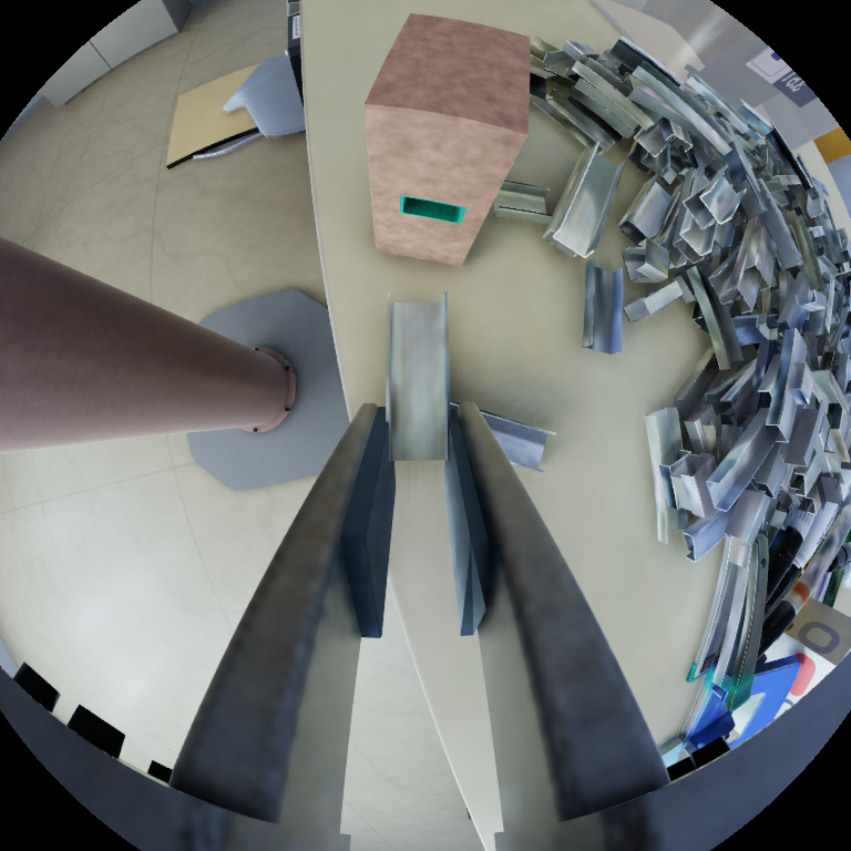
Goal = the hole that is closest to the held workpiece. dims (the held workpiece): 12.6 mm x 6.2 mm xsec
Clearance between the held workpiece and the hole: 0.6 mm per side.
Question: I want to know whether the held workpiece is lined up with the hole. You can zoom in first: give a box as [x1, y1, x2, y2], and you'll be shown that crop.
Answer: [240, 170, 620, 550]
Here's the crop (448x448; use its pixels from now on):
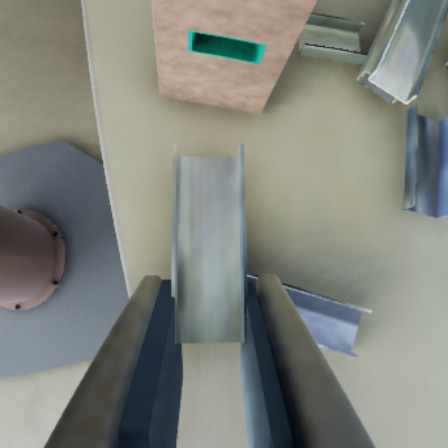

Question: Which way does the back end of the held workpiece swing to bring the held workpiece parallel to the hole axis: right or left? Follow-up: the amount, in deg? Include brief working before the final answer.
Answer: Leading end at (208, 151)
30 mm back along its center line: (209, 313)
If it were straight, that would be at (180, 310)
The difference has a component of 28.5 px right
At about 5.69 px/mm, that's 28.5 / 5.69 = 5.0 mm
Its back end leans asin(5.0 / 30) = 10° that way, so its leading end points left
Answer: Left, 10°

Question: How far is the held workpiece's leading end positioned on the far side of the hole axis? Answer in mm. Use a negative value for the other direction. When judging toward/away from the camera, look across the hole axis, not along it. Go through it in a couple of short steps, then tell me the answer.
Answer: Leading end at (208, 151), hole at (225, 47)
Gap along the axis ≈ 23.7 mm
Pushed straight in, it lands at (228, 47)
Its miss has a component of 0.8 px towards the camera
Scale that way ≈ 2.56 px/mm
Offset = 0.8 / 2.56 = 0.3 mm
Answer: -0.3

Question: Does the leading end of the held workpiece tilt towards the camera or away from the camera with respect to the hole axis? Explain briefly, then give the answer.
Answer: If it were straight, the held workpiece would be seen about 71° from end-on
It's seen about 65° from end-on
Its back end leans 71 - 65 = 6° towards the camera, so its leading end points away from the camera
Answer: Away

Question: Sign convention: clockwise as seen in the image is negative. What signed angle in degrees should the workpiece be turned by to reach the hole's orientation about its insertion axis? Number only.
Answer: -4

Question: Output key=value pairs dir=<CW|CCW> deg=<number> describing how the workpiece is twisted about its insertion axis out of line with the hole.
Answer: dir=CCW deg=4

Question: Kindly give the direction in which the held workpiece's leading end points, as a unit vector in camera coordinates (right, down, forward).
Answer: [-0.01, -1.00, 0.08]

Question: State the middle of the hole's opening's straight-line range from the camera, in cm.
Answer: 9.0 cm

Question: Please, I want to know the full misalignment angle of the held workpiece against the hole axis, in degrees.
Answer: 12°
